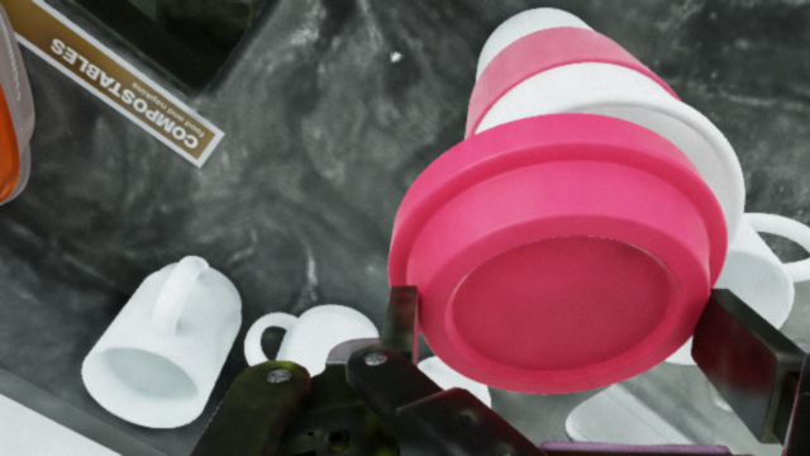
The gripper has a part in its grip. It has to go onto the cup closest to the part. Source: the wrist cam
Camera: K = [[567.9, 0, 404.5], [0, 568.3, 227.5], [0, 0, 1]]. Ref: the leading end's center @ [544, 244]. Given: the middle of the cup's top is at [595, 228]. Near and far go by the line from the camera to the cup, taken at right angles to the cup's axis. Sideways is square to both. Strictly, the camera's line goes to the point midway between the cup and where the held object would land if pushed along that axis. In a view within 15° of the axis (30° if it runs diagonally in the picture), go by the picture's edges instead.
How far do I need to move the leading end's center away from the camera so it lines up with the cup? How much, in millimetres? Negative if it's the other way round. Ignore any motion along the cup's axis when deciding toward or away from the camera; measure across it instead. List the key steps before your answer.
Leading end at [544, 244], cup at [595, 228]
Gap along the axis ≈ 10.6 mm
Pushed straight on, it lands at [540, 225]
Its miss has a component of 17.2 px nearer to the camera
Scale that way ≈ 2.55 px/mm
Offset = 17.2 / 2.55 = 6.7 mm
Final answer: 6.7

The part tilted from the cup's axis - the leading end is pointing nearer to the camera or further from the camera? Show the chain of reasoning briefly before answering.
Leading end at [544, 244]
20 mm back along its center line: [554, 293]
If it were straight, that would be at [553, 285]
The difference has a component of 9.1 px further from the camera
At about 2.76 px/mm, that's 9.1 / 2.76 = 3.3 mm
Its back end leans asin(3.3 / 20) = 9° that way, so its leading end points nearer to the camera
Final answer: nearer

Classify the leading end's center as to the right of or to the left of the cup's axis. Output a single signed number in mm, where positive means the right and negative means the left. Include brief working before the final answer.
Leading end at [544, 244], cup at [595, 228]
Gap along the axis ≈ 10.6 mm
Pushed straight on, it lands at [540, 225]
Its miss has a component of 52.5 px to the left
Scale that way ≈ 3.2 px/mm
Offset = 52.5 / 3.2 = 16.4 mm
Final answer: -16.4

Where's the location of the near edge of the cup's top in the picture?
[562, 103]

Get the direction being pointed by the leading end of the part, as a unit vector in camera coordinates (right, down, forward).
[0.04, -0.68, 0.74]
